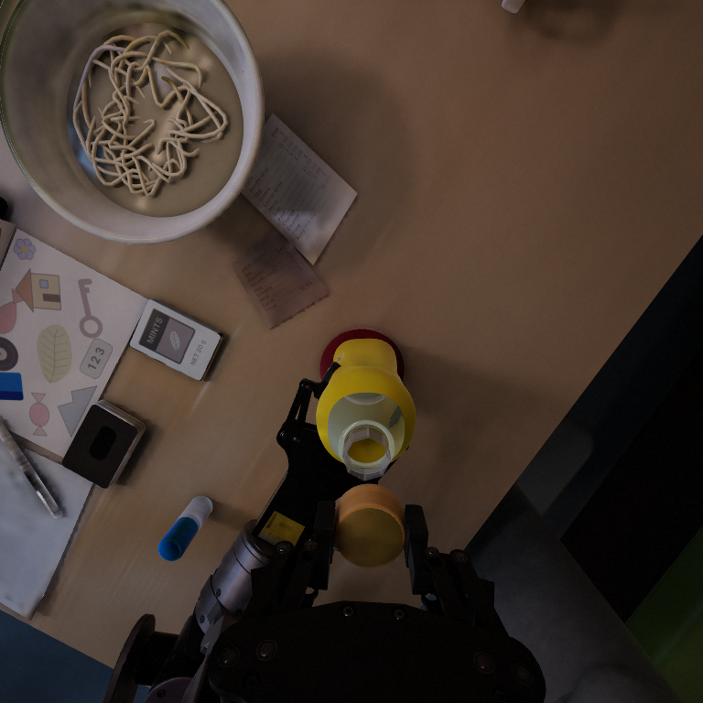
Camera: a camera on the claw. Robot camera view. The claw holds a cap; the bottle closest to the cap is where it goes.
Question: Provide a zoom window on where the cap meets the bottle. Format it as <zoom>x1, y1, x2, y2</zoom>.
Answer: <zoom>310, 390, 480, 560</zoom>
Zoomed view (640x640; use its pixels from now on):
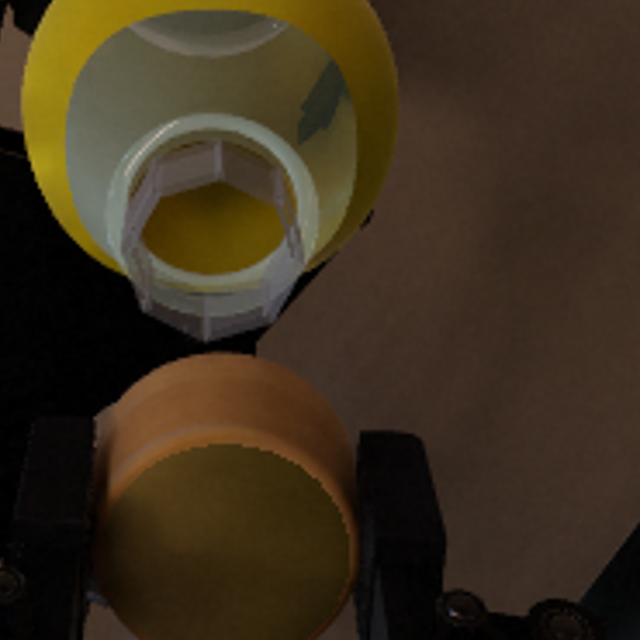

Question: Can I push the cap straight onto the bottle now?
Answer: Not yet. Shift the cap 13 mm closer to the camera. Then slide it straight on.

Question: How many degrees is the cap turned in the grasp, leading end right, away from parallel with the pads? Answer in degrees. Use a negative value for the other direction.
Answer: 0
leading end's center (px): (223, 468)
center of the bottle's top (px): (213, 257)
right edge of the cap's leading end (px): (353, 466)
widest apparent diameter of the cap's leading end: 259 px
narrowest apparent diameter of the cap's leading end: 231 px
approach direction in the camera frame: [0.03, -0.18, 0.98]
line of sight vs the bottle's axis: 25 degrees
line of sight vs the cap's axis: 33 degrees
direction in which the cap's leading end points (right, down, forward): [0.03, -0.19, 0.98]
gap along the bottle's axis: 31 mm
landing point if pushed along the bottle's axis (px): (219, 340)
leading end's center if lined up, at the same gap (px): (216, 372)
